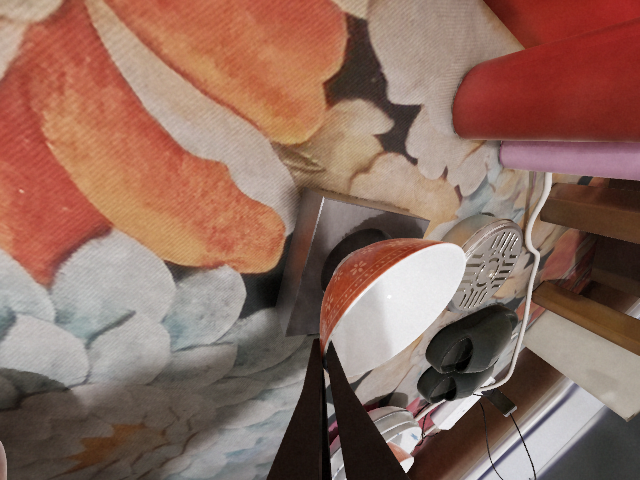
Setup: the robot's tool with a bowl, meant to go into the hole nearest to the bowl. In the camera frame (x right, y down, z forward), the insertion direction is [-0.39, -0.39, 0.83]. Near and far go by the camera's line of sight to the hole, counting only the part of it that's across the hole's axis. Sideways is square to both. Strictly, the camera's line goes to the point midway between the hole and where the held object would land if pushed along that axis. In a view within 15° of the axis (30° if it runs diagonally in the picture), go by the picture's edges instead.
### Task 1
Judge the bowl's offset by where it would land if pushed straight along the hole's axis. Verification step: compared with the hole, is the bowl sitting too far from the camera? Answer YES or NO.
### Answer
NO
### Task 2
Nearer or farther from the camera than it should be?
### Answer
nearer
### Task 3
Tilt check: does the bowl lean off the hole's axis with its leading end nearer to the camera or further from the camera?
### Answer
Nearer
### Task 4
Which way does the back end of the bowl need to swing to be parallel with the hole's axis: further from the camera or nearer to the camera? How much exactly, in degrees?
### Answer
Nearer, 9°
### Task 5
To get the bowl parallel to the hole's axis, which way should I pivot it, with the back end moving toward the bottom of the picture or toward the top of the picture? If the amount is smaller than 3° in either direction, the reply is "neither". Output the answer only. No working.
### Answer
neither
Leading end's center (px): (356, 271)
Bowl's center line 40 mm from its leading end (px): (391, 308)
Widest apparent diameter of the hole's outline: 88 px
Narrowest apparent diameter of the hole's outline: 62 px
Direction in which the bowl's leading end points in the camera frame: [-0.46, -0.51, 0.73]
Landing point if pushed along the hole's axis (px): (353, 268)
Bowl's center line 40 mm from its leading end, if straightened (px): (389, 303)
